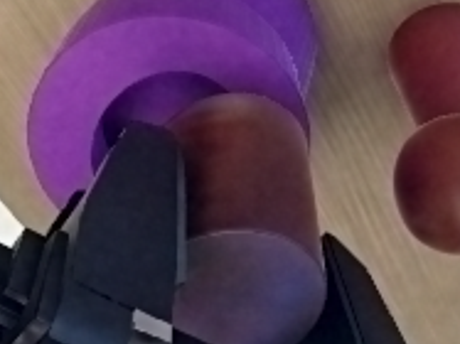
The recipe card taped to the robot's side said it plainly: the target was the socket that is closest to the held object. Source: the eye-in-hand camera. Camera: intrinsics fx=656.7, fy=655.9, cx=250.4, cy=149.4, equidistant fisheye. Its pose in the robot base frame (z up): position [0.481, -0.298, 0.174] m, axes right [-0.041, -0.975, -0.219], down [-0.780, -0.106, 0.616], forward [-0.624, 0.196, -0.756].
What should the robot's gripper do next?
Swing the held object's rear end 6° closer to the camera, pivoting on its leading end. Shift the held object 12.9 mm left and 3.8 mm farther from the camera. Then slide it straight in.
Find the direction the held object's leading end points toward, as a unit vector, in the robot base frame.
[-0.03, 0.24, -0.97]
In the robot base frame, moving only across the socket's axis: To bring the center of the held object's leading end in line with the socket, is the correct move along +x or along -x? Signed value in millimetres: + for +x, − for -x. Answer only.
-1.8
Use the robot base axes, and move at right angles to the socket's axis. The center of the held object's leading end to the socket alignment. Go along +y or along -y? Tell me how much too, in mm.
+y, 12.8 mm
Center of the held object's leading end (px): [222, 171]
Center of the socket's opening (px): [166, 150]
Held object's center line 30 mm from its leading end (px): [220, 273]
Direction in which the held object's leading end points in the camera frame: [-0.02, -0.60, 0.80]
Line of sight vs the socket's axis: 32°
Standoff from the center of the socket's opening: 13.1 mm
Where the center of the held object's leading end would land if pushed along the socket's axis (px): [222, 140]
